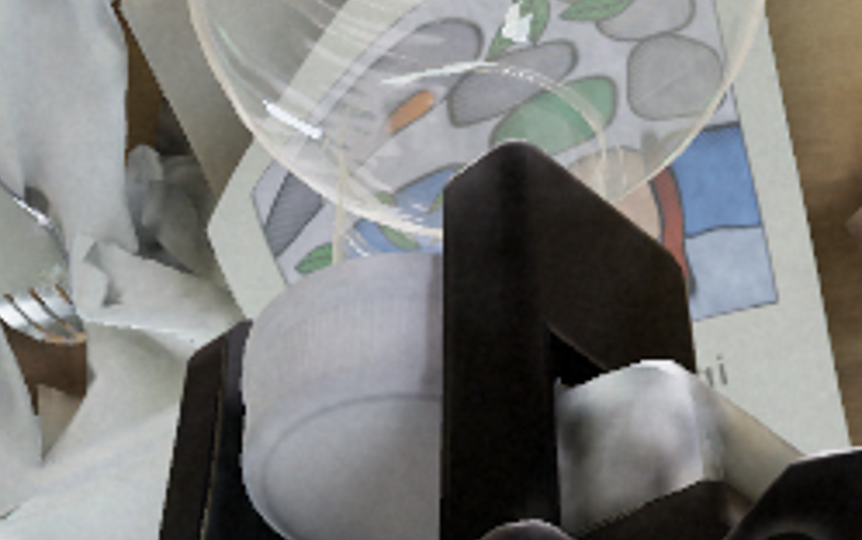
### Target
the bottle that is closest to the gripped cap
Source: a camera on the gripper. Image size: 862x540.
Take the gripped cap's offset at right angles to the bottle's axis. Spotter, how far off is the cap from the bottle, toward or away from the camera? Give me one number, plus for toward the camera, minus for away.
-2.7 mm
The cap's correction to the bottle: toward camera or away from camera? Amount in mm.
Toward camera, 2.7 mm.
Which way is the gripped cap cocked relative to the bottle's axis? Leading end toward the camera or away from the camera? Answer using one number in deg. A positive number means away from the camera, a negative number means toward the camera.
-1
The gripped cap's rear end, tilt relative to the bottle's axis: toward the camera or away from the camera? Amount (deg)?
away, 1°
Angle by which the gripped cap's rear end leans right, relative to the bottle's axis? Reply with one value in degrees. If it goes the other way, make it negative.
1
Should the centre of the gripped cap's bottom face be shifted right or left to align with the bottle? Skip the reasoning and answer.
right
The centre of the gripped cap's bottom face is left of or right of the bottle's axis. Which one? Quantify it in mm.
left, 4.3 mm
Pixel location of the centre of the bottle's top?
[470, 190]
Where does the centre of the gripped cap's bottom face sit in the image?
[415, 368]
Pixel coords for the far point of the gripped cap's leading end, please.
[414, 471]
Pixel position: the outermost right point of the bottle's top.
[626, 195]
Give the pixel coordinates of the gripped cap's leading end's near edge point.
[416, 249]
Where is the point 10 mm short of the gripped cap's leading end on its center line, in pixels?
[413, 469]
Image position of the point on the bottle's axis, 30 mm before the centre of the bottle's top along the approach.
[467, 463]
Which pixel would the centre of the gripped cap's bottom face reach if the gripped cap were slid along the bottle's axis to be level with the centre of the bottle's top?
[421, 210]
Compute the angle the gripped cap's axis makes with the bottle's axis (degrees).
1°
